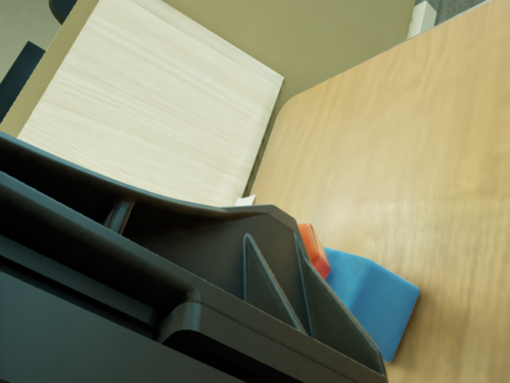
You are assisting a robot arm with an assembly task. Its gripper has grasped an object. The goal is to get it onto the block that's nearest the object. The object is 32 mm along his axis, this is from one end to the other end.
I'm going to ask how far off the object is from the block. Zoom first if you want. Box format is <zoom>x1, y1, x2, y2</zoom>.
<zoom>250, 180, 430, 360</zoom>
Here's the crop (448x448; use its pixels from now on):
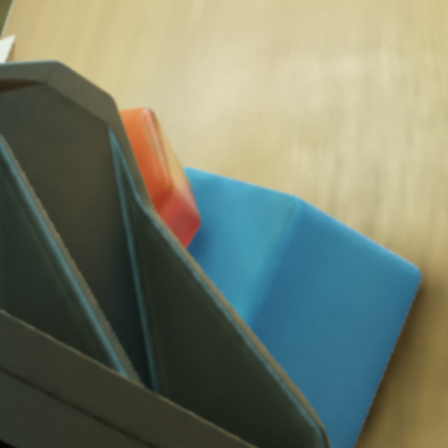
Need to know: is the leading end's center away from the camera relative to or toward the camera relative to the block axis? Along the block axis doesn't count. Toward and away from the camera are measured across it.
Away
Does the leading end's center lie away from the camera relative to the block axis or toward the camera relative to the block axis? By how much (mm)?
Away, 8 mm
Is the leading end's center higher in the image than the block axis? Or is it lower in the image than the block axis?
Higher
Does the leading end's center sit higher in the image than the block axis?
Yes
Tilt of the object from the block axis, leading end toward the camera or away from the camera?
Away
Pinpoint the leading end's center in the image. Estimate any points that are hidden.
[164, 225]
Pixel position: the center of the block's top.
[191, 269]
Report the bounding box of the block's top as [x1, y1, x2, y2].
[98, 159, 297, 401]
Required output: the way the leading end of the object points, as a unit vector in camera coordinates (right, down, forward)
[0.75, 0.43, 0.51]
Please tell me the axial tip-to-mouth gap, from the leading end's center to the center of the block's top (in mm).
2 mm
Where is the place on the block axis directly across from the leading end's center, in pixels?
[183, 265]
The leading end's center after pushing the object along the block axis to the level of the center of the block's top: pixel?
[172, 229]
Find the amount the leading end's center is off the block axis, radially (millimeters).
9 mm
